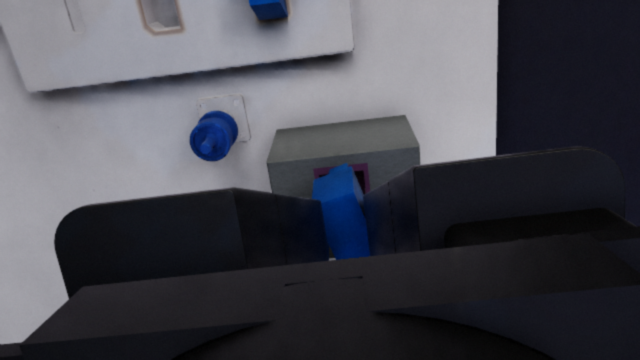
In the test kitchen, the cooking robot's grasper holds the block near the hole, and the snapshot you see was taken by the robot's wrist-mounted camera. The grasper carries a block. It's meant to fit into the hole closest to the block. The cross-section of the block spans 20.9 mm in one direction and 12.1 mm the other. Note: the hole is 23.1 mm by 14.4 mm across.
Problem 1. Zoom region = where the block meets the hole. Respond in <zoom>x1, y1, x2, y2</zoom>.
<zoom>250, 90, 430, 270</zoom>
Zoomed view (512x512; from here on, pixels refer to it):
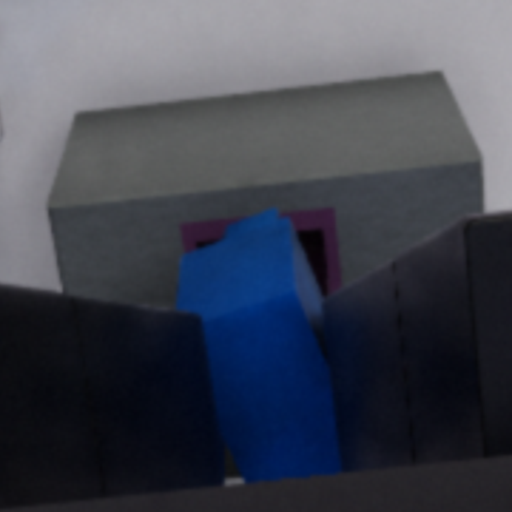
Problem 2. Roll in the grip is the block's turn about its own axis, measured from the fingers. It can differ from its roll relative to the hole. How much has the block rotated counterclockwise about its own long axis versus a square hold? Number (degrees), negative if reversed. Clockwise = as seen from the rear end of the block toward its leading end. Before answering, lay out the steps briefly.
Across its leading end, its midline runs from (236, 295) to (303, 271)
Square in the fingers, that would run from (234, 287) to (305, 279)
So it's rolled about 14° counterclockwise
Answer: 14
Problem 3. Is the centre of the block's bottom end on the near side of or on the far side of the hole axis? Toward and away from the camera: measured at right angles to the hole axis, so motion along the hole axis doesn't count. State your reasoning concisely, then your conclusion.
Leading end at (269, 283), hole at (270, 327)
Gap along the axis ≈ 2.9 mm
Pushed straight in, it lands at (269, 272)
Its miss has a component of 54.6 px to the near side
Scale that way ≈ 7.94 px/mm
Offset = 54.6 / 7.94 = 6.9 mm
Answer: near side
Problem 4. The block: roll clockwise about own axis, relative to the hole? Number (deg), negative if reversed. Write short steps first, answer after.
Across its leading end, its midline runs from (236, 295) to (303, 271)
Matched to the hole, that would run from (234, 287) to (305, 280)
So it's rolled about 15° counterclockwise
Answer: -15
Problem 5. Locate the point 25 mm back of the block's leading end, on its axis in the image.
(274, 397)
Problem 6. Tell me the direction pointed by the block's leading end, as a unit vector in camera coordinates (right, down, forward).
[0.03, -0.41, 0.91]
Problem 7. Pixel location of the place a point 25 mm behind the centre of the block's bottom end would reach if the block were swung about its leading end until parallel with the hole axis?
(276, 393)
